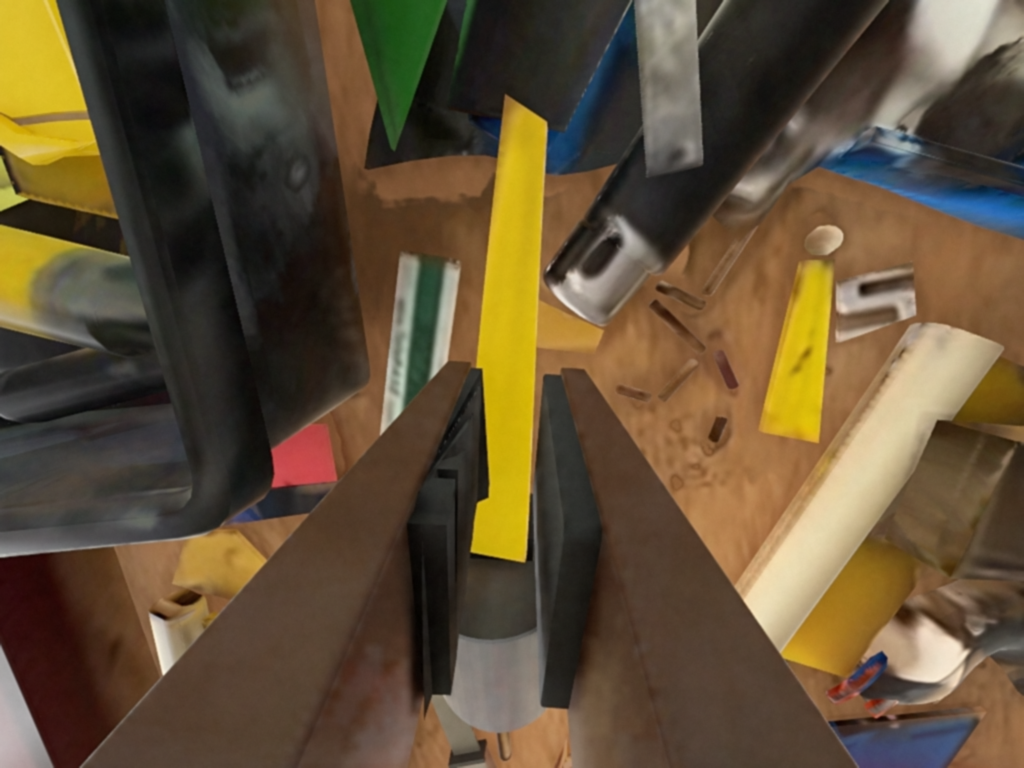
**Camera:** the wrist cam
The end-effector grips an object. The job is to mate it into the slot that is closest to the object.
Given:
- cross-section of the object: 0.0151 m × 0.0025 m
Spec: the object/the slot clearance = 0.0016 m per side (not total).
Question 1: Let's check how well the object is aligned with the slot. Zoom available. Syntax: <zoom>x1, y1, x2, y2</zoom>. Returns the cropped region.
<zoom>290, 280, 650, 640</zoom>
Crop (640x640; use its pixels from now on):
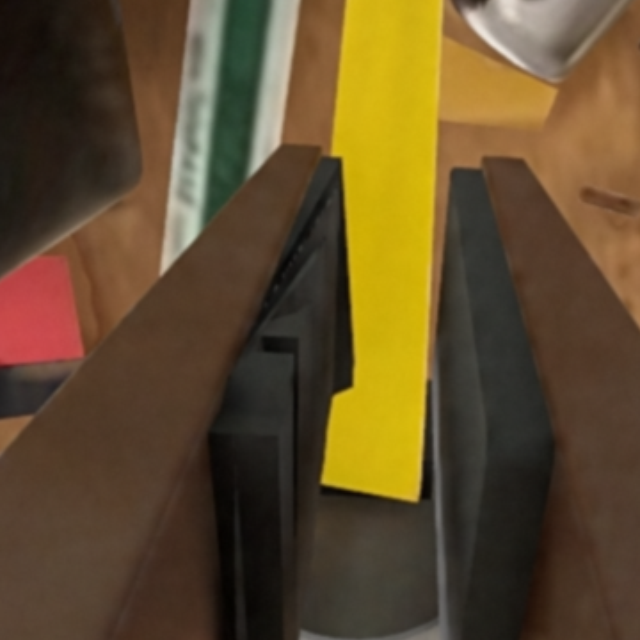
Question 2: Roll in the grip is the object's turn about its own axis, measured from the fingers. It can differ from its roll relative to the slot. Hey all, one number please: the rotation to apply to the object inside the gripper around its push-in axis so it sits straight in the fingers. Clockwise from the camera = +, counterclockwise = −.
-7°
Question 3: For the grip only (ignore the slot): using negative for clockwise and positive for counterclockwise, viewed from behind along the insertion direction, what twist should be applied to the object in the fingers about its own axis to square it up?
7°
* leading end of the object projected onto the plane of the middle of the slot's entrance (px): (361, 503)
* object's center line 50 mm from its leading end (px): (390, 89)
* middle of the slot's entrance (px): (364, 476)
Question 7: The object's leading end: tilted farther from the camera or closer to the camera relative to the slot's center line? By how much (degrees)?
closer, 11°
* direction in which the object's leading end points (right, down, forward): [-0.08, 0.95, 0.31]
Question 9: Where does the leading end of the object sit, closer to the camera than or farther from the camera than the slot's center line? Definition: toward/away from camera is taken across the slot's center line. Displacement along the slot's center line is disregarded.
closer
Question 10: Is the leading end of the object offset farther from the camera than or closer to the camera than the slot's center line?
closer
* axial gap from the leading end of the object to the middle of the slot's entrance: 4.3 mm
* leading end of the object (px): (359, 483)
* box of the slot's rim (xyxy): [292, 455, 432, 500]
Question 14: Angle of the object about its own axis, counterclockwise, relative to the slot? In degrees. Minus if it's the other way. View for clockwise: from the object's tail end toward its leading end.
-6
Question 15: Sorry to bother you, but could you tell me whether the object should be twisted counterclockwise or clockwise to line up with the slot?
Counterclockwise
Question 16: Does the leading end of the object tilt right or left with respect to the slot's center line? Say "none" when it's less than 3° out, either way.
left
